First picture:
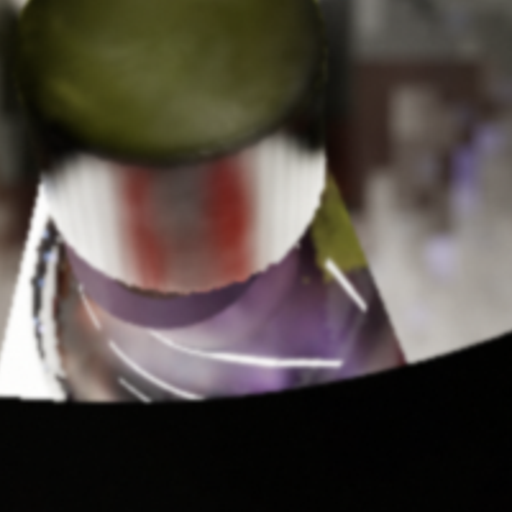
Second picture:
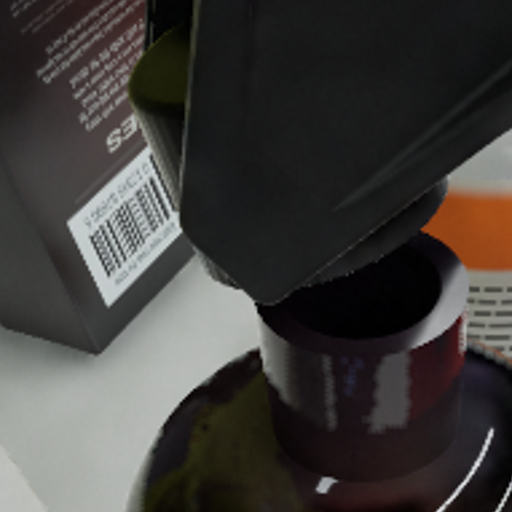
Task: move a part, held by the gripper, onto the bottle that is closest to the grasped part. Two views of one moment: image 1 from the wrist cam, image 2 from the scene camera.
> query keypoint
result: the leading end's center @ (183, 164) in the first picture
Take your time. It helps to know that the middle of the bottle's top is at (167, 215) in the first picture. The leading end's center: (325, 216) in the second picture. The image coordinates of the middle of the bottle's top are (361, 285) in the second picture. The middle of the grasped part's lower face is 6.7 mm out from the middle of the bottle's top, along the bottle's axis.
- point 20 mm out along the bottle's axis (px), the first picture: (106, 154)
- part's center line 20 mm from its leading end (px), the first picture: (169, 28)
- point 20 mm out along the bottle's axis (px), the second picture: (353, 122)
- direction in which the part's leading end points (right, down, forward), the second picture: [0.28, 0.76, 0.58]
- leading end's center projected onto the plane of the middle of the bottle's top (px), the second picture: (328, 268)
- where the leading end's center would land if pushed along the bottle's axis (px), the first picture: (199, 184)

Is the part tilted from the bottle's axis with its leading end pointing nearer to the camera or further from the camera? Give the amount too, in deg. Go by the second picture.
nearer, 9 degrees

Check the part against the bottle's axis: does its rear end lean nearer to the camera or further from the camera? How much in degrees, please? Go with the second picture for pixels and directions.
further, 9 degrees

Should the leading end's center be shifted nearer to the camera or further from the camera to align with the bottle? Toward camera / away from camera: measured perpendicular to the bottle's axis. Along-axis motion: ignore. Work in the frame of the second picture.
nearer

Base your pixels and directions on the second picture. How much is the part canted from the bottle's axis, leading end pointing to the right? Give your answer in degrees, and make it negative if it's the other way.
17

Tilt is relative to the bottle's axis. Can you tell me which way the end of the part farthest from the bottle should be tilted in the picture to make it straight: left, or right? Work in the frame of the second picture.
Right

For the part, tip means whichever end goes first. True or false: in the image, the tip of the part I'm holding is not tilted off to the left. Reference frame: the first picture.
False

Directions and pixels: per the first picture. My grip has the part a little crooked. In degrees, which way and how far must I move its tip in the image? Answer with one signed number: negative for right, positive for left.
-11°

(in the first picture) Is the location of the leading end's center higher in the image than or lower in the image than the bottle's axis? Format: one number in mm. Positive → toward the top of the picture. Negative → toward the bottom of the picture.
2.9

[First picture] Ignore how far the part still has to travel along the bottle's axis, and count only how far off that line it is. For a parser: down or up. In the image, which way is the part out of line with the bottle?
up
